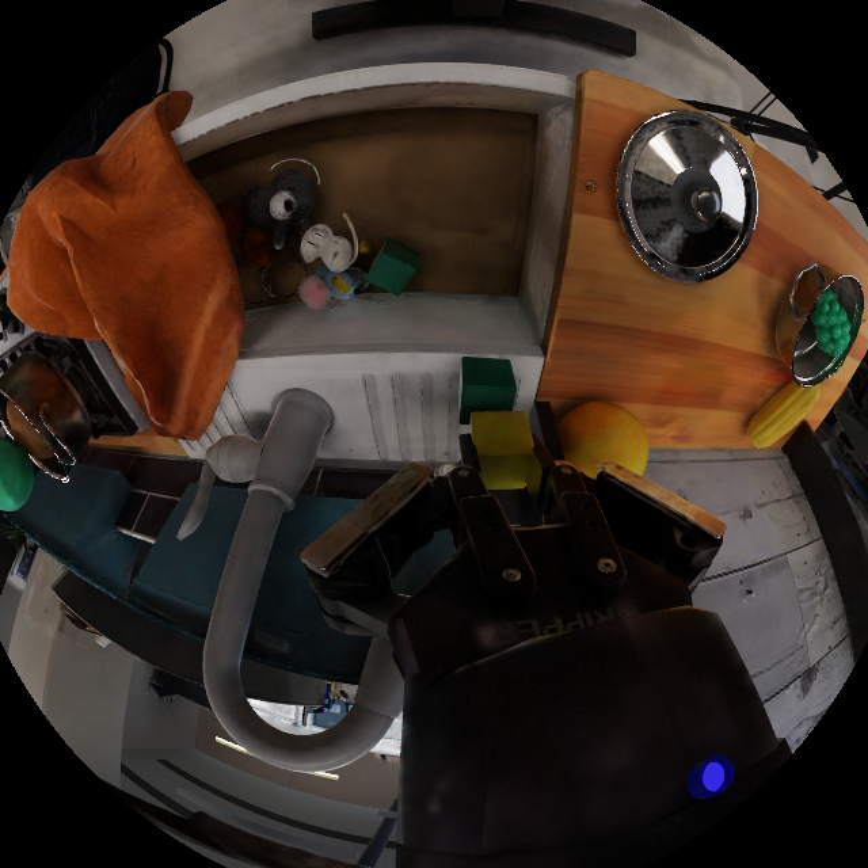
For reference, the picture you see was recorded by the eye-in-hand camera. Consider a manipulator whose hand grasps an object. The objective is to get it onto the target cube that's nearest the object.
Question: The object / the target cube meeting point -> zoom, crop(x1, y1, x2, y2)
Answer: crop(430, 370, 570, 510)
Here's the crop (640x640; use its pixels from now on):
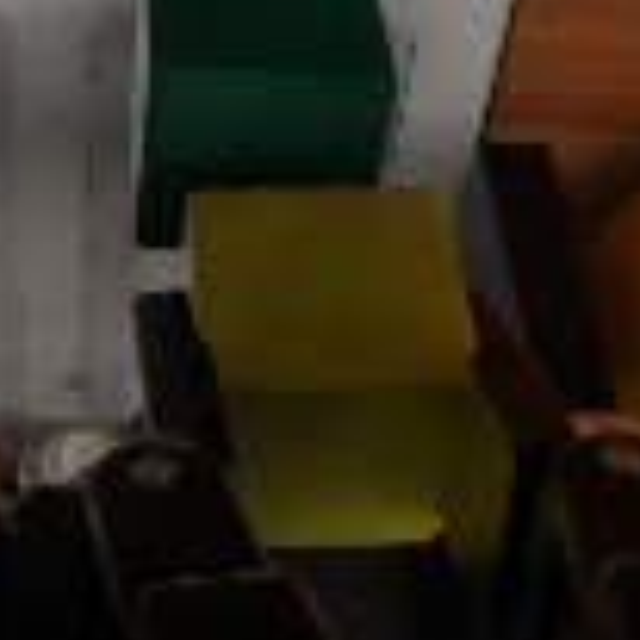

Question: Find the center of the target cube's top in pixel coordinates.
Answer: (263, 175)

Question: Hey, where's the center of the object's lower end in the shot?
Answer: (302, 273)

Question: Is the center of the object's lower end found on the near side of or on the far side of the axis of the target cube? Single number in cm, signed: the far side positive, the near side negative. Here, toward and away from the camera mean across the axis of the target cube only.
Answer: 0.63

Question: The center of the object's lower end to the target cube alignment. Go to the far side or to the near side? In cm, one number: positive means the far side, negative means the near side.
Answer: -0.63

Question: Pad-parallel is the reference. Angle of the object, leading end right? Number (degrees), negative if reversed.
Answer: 0

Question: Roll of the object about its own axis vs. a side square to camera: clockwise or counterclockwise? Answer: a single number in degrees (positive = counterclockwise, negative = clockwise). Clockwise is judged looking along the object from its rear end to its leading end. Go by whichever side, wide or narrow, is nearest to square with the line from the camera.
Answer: -12

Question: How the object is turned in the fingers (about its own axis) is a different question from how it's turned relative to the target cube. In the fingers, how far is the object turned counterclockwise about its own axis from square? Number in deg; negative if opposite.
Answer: 1
